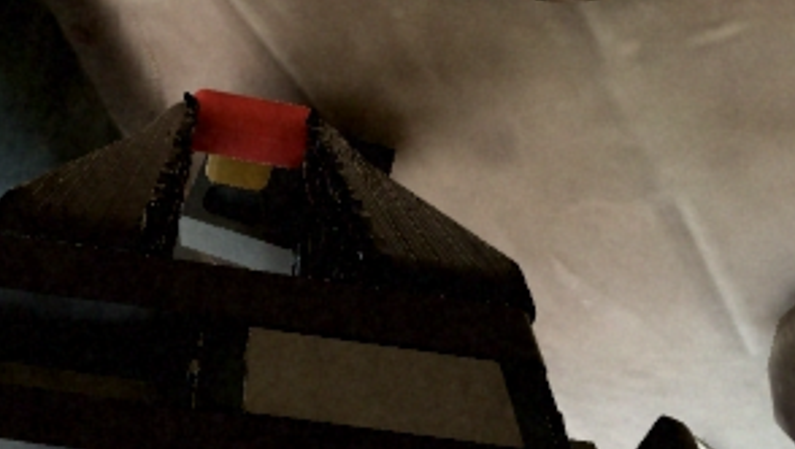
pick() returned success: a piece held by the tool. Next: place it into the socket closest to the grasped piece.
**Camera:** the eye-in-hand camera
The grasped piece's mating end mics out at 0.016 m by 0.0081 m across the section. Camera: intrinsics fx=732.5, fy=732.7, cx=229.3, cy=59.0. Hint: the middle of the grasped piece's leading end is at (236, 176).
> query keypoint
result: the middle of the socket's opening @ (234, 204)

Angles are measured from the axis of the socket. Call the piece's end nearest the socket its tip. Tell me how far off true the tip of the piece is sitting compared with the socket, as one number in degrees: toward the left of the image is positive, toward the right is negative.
6°
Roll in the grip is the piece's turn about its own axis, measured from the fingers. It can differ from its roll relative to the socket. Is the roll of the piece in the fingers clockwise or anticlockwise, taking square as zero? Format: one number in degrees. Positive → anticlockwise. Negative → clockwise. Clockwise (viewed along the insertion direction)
-2
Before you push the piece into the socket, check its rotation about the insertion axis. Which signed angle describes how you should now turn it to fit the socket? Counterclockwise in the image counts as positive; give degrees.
-12°
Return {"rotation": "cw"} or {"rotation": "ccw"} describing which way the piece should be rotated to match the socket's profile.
{"rotation": "cw"}
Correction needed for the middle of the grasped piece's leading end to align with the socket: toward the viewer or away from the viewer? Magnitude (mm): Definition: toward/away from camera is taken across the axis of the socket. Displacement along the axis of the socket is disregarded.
Toward, 2.0 mm
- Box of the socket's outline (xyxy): [202, 185, 265, 224]
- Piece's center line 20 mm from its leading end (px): (246, 136)
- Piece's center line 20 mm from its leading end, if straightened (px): (237, 130)
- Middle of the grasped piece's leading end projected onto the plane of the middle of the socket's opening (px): (236, 198)
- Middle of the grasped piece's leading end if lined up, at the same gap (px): (234, 183)
